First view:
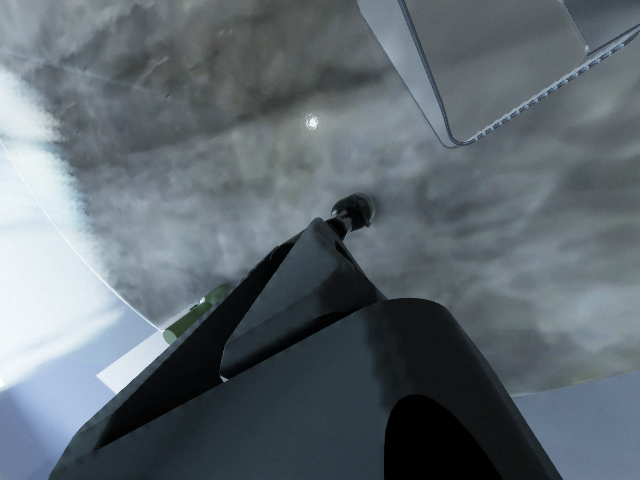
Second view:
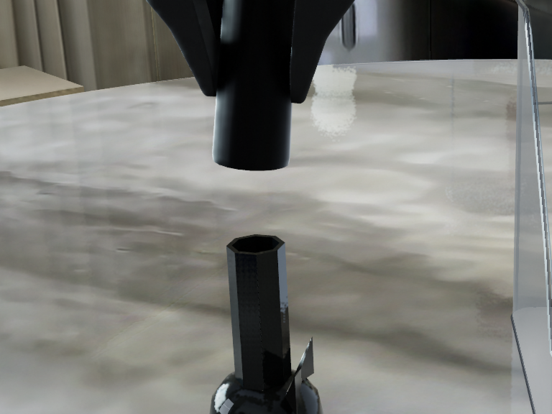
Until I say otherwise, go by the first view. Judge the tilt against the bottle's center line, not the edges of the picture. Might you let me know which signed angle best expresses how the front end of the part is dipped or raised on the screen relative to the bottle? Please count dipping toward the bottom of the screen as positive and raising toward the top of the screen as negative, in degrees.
+5°

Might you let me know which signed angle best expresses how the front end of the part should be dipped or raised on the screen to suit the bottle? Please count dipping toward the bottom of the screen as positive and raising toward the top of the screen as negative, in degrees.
-5°

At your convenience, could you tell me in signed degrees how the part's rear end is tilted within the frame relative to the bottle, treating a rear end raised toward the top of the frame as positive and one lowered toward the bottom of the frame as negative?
+5°

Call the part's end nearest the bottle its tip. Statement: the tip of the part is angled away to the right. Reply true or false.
false
